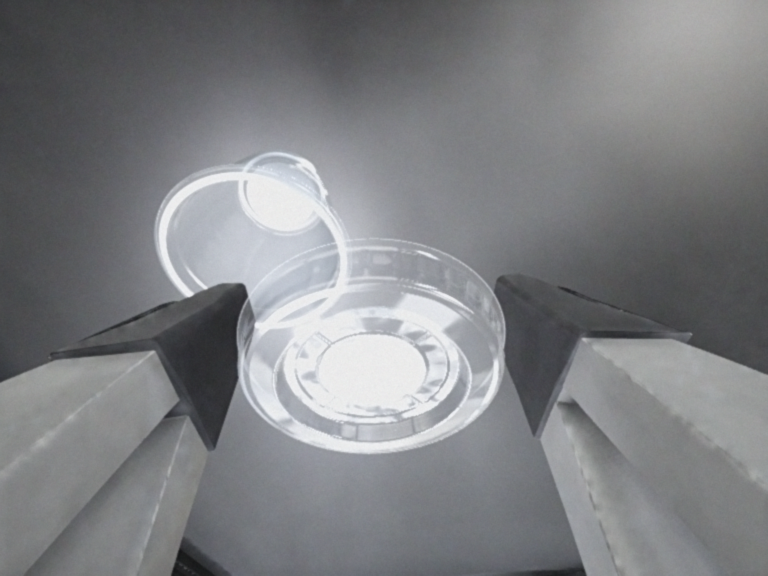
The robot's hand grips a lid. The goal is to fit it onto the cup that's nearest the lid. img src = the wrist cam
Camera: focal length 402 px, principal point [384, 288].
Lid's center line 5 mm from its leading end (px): [372, 374]
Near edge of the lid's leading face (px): [410, 242]
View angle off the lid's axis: 47.0 degrees
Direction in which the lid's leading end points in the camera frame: [-0.03, -0.61, 0.79]
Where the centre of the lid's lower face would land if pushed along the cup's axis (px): [371, 268]
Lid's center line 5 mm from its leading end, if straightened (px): [372, 373]
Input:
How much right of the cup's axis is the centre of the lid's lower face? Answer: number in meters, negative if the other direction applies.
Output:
0.0258
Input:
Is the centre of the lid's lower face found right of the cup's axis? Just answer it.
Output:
Yes
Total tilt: 0.3 degrees
